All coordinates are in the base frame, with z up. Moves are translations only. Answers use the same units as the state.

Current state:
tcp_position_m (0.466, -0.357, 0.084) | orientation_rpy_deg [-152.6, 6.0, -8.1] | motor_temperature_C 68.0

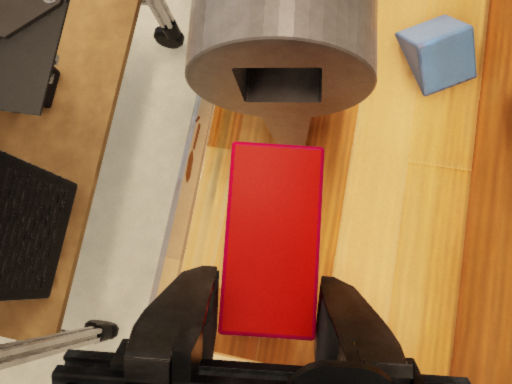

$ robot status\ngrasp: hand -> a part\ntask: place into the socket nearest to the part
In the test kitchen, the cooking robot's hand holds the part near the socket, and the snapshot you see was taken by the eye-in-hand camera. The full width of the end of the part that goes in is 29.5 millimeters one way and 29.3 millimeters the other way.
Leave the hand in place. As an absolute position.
(0.466, -0.357, 0.084)
